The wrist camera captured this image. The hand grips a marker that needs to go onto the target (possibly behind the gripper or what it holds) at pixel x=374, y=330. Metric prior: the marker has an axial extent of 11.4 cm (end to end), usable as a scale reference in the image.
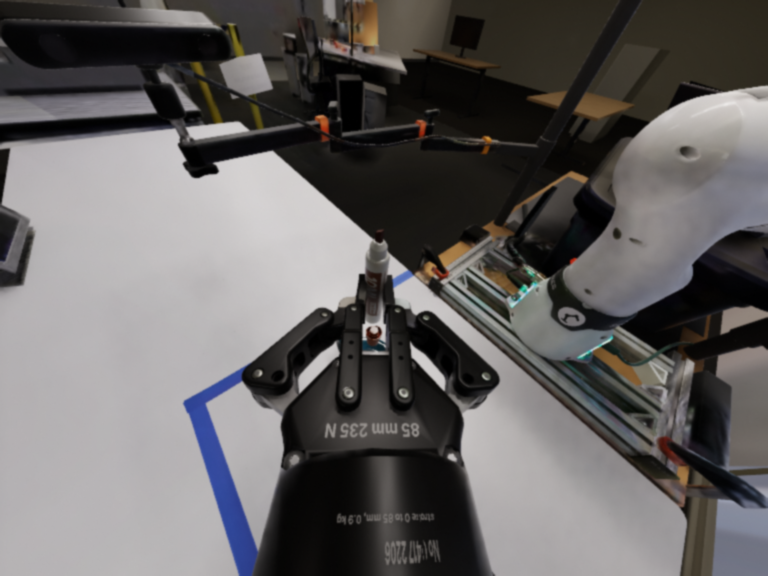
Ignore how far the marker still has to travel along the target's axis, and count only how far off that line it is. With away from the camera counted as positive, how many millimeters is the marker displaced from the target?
2.0 mm
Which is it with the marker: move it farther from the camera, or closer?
Move it closer to the camera, 2.0 mm.
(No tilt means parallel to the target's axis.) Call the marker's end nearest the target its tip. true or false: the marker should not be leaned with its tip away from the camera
true
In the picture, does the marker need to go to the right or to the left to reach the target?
It needs to go to the right.
